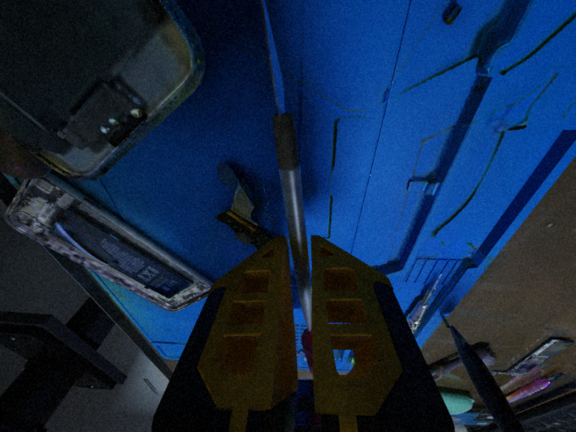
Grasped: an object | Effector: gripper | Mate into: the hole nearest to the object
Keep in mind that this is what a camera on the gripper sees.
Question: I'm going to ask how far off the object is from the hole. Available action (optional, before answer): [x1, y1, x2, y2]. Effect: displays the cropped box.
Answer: [270, 280, 370, 380]
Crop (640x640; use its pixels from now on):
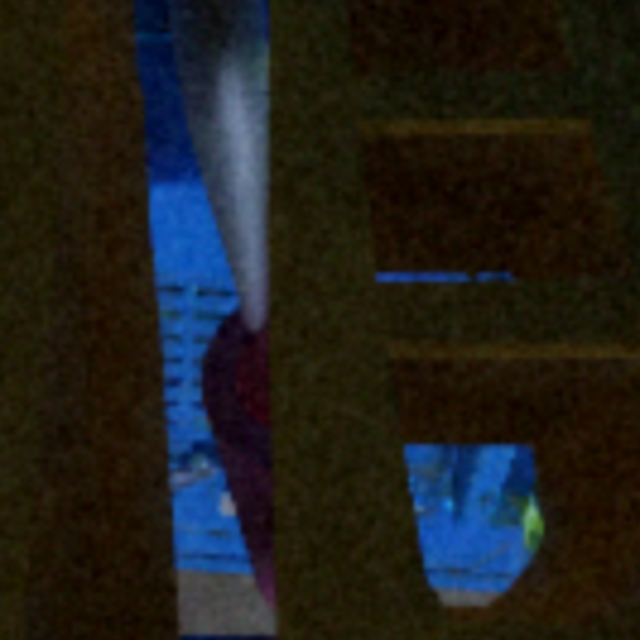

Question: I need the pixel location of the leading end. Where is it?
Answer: (256, 323)

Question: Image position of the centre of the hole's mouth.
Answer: (284, 376)

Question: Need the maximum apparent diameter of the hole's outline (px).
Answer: 104 px

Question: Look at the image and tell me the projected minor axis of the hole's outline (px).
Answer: 99 px

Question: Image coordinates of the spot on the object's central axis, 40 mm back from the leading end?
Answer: (224, 81)

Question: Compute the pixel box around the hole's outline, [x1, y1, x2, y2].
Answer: [235, 326, 334, 429]

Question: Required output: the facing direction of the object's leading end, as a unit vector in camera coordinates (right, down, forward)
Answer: [0.12, 0.82, 0.56]

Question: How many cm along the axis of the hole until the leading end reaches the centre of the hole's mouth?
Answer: 0.19 cm

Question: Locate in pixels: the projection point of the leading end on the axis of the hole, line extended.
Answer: (283, 367)

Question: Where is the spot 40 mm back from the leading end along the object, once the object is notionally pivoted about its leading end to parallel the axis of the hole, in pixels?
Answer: (203, 96)

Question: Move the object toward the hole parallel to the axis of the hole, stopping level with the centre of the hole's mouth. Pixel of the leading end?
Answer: (258, 332)

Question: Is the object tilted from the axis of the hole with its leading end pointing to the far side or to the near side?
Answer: near side

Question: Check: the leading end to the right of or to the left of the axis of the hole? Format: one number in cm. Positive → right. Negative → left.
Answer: -0.17

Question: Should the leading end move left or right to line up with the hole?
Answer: right

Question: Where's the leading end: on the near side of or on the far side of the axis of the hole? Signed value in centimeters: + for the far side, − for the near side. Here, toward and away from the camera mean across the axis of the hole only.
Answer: 0.48

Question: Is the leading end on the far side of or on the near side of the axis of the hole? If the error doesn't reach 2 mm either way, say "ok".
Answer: far side

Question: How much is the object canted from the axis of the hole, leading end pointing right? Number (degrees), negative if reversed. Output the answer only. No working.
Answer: -3

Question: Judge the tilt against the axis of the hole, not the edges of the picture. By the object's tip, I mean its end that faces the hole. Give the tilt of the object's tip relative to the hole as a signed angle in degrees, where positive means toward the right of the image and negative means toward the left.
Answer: -3°
